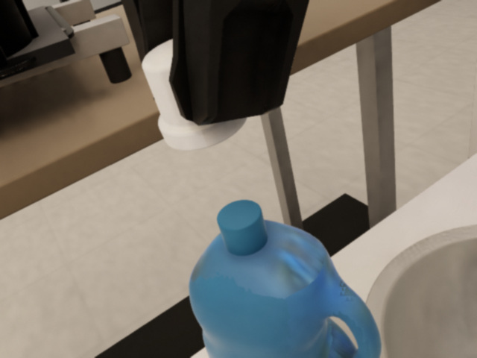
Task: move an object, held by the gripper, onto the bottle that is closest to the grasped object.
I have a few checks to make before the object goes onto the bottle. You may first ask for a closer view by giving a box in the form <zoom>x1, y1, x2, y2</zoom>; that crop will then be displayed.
<zoom>140, 70, 330, 260</zoom>
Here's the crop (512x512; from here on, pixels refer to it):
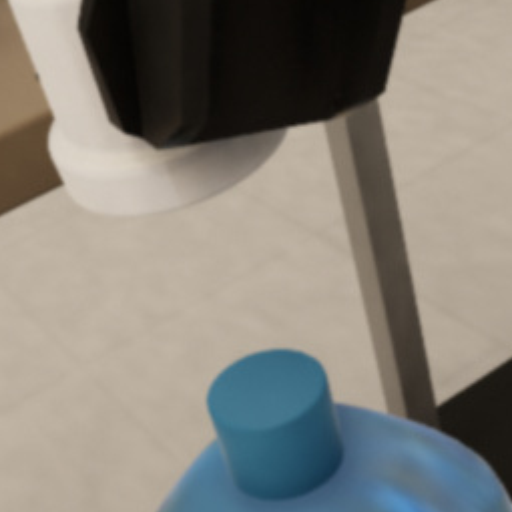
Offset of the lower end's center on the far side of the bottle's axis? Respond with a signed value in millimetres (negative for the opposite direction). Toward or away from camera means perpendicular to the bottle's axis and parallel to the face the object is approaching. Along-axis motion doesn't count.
-0.9
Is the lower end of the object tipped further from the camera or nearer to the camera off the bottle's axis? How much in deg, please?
3° further
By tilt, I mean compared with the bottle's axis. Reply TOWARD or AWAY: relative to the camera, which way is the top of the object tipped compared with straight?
TOWARD
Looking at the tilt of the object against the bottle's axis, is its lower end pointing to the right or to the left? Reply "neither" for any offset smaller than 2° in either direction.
right
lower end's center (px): (178,146)
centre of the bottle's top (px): (265,386)
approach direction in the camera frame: [0.22, 0.80, 0.55]
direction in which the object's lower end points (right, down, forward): [0.28, 0.75, 0.60]
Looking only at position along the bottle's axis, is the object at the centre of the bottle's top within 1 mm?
no
